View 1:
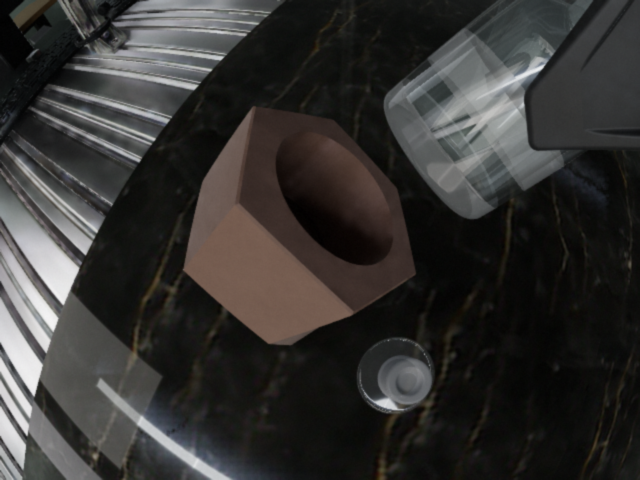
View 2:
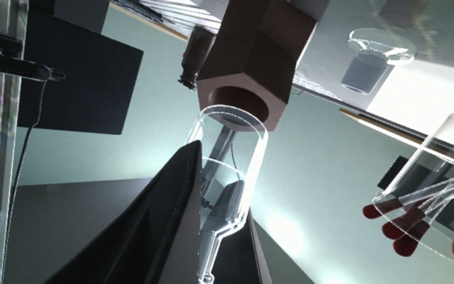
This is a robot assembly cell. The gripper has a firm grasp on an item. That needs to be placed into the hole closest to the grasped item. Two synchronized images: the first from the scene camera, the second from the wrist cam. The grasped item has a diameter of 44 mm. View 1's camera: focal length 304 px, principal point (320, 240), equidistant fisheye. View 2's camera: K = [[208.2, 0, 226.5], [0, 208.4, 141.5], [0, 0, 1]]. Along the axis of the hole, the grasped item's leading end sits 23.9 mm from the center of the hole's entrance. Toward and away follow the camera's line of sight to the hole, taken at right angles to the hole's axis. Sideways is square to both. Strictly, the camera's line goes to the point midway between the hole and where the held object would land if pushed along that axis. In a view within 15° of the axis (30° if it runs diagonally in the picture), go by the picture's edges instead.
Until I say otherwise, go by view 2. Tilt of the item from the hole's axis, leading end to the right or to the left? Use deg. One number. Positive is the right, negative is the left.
+1
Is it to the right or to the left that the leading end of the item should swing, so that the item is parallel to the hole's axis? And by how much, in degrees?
Left, 1 degree
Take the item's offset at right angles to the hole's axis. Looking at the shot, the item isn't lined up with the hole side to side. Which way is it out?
Right
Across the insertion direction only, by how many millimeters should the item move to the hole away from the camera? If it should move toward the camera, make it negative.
+15 mm
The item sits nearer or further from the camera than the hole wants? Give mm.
Nearer, 15 mm.
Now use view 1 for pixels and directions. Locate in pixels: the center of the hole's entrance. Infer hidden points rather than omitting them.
(342, 192)
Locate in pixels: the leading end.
(431, 156)
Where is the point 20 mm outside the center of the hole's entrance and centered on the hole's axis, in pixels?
(394, 153)
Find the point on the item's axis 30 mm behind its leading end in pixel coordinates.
(513, 96)
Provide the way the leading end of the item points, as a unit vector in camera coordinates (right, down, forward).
[-0.62, 0.44, 0.65]
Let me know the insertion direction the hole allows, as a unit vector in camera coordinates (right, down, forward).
[-0.62, 0.42, 0.66]
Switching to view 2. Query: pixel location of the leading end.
(233, 126)
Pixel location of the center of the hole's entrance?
(238, 108)
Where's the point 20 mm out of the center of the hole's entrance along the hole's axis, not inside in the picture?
(230, 131)
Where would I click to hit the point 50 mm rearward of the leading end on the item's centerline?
(204, 206)
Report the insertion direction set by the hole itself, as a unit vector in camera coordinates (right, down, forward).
[0.29, -0.86, 0.42]
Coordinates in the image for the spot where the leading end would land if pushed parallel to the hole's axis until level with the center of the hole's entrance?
(243, 96)
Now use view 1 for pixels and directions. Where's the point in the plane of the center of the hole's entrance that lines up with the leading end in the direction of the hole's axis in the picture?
(372, 197)
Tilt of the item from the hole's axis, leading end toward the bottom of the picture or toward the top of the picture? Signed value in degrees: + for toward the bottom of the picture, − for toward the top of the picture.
+1
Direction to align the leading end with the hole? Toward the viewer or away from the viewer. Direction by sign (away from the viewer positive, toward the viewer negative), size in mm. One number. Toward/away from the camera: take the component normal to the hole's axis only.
-13
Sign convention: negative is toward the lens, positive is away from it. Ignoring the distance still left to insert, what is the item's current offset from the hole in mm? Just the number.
13
